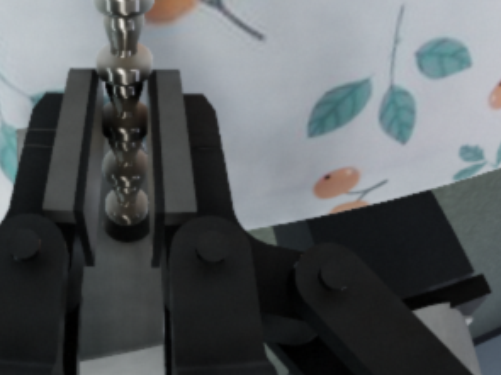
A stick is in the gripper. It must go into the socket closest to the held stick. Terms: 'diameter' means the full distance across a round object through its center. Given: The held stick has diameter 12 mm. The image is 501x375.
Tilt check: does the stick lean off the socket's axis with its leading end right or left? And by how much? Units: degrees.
0.0 degrees
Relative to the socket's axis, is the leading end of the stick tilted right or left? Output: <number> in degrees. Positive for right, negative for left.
0.0
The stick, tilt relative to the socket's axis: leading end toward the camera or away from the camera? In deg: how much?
away, 0.8 degrees
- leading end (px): (127, 211)
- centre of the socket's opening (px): (127, 222)
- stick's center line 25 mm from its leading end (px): (125, 149)
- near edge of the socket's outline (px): (128, 242)
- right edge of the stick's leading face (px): (147, 210)
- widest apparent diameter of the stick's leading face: 42 px
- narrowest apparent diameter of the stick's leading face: 32 px
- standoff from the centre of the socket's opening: 3.1 mm
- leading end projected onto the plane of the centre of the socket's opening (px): (127, 217)
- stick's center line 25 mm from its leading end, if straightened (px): (125, 148)
